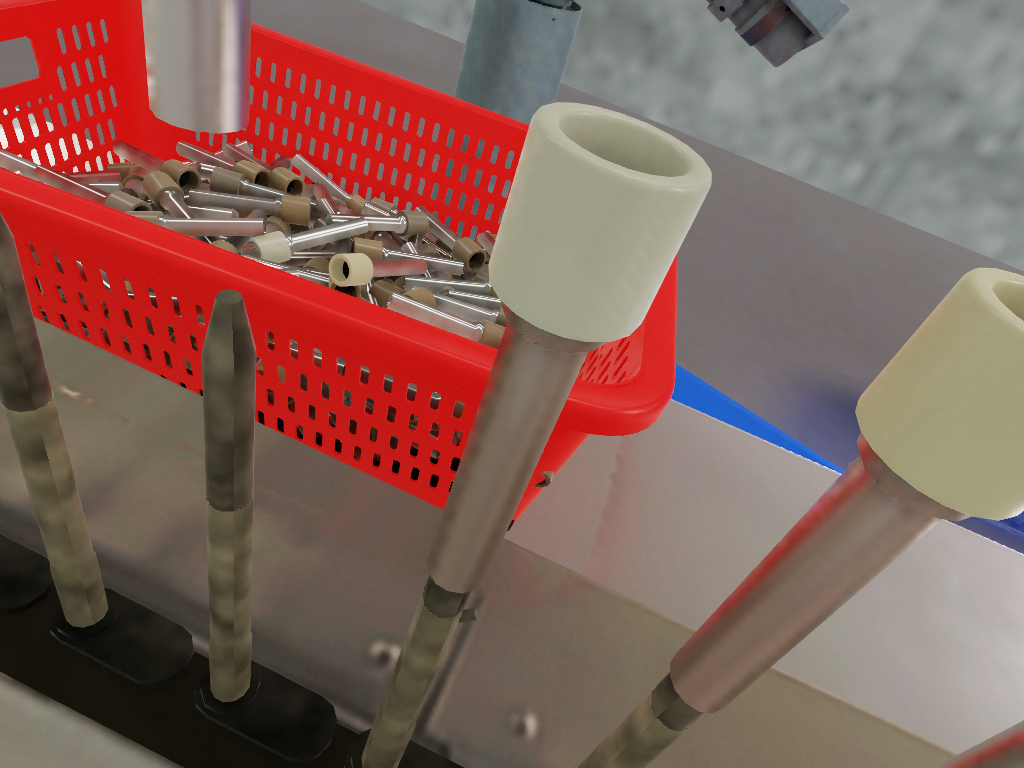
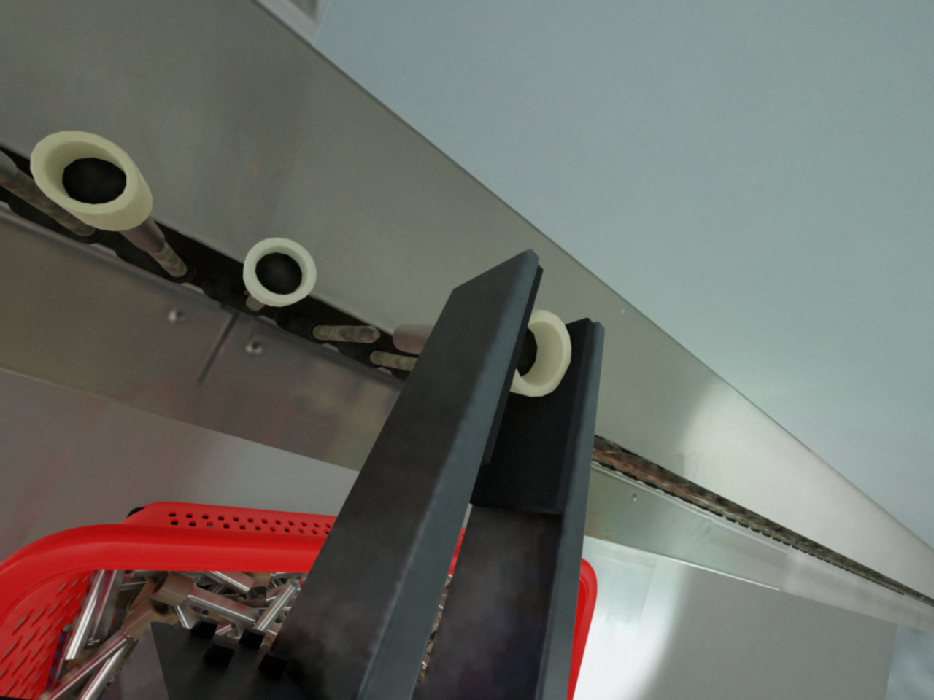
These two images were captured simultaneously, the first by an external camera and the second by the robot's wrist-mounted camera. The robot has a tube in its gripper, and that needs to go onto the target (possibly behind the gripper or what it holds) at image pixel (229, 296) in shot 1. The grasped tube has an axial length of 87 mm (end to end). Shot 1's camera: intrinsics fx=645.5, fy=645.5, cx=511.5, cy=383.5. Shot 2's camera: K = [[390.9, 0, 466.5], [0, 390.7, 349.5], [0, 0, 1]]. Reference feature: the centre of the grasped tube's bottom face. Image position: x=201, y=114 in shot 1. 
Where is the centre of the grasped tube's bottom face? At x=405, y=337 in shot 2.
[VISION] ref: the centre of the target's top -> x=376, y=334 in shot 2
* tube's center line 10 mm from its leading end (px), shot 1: x=198, y=34
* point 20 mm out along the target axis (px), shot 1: x=228, y=184
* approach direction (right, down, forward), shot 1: [-0.27, 0.73, 0.63]
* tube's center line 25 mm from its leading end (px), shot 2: x=431, y=340
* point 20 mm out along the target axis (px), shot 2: x=390, y=335
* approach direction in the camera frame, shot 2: [-0.51, -0.05, 0.86]
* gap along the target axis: 28.9 mm
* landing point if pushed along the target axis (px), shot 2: x=383, y=336
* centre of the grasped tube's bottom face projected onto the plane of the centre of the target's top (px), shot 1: x=206, y=289
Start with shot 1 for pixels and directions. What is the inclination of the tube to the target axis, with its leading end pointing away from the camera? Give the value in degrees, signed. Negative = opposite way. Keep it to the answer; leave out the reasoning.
-1
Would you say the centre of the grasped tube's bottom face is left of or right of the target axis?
left
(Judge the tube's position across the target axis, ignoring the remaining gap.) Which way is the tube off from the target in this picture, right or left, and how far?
Left, 3.3 mm
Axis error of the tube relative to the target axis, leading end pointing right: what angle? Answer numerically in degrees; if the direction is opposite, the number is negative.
0
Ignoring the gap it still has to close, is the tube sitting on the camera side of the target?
No
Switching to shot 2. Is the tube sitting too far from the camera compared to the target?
Yes
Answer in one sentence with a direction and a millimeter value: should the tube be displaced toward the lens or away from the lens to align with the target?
It should be displaced 3.7 mm toward the lens.
